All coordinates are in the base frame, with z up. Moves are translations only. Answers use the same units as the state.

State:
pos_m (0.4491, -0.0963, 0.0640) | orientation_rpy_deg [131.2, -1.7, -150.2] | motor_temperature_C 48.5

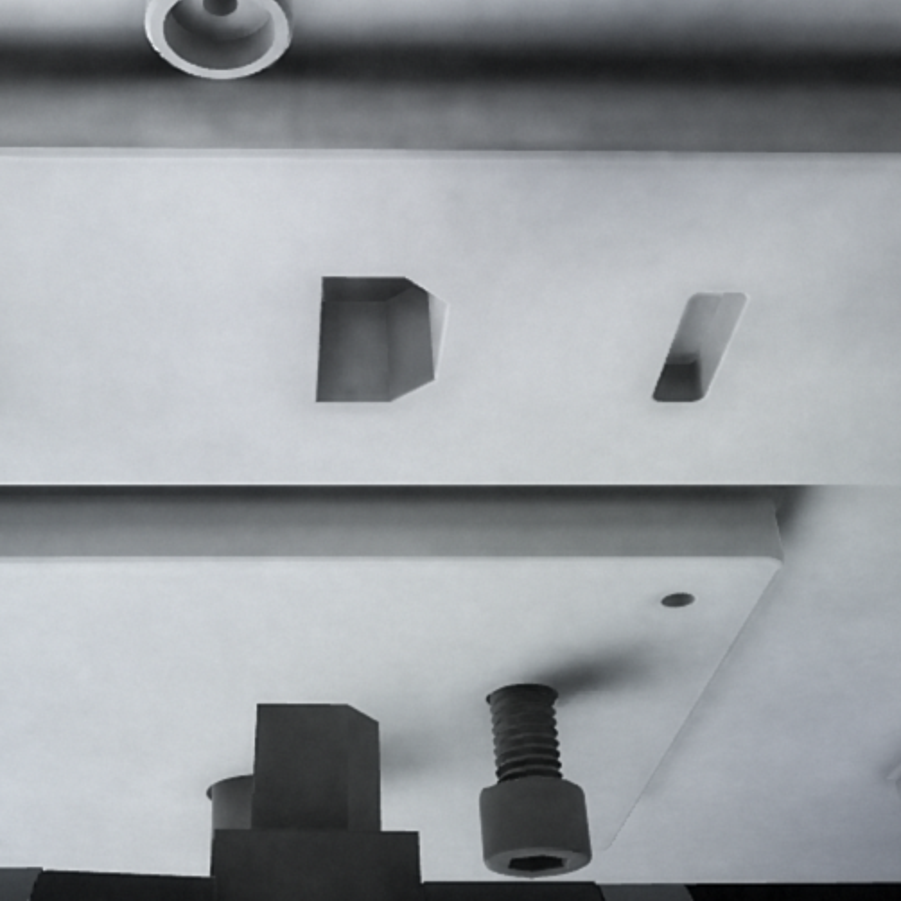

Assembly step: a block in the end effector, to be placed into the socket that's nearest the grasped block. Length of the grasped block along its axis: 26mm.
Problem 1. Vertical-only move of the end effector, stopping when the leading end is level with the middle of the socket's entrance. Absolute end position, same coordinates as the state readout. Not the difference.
(0.4491, -0.0963, 0.0296)
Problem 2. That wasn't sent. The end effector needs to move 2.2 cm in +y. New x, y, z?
(0.4491, -0.0743, 0.0640)
